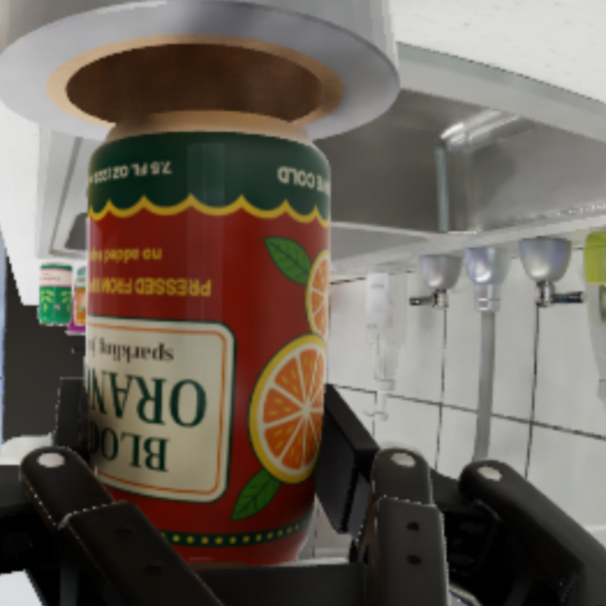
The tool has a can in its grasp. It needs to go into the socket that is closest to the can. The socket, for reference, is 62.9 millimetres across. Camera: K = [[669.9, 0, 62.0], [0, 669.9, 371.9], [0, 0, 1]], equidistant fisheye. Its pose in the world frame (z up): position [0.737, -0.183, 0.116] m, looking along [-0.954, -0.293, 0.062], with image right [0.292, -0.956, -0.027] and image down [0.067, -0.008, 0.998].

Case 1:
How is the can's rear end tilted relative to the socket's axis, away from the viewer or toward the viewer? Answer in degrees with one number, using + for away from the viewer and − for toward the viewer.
+4
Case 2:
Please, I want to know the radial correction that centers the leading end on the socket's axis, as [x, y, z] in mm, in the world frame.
[-1.7, 2.7, 0.0]
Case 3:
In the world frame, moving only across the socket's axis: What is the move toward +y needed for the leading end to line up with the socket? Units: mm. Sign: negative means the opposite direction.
+2.7
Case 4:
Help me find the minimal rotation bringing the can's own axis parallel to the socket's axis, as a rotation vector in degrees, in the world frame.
[-2, 3, 0]
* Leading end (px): (208, 134)
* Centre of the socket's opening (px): (195, 96)
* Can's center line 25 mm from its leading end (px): (208, 237)
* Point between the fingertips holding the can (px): (194, 407)
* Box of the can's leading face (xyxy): [107, 107, 310, 155]
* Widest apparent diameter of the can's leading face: 204 px
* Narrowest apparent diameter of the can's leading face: 47 px
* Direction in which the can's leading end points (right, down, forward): [0.02, -0.99, -0.12]
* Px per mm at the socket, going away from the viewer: 1.4
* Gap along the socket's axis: 10.0 mm
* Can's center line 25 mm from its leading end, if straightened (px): (208, 236)
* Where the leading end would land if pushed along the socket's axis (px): (208, 96)
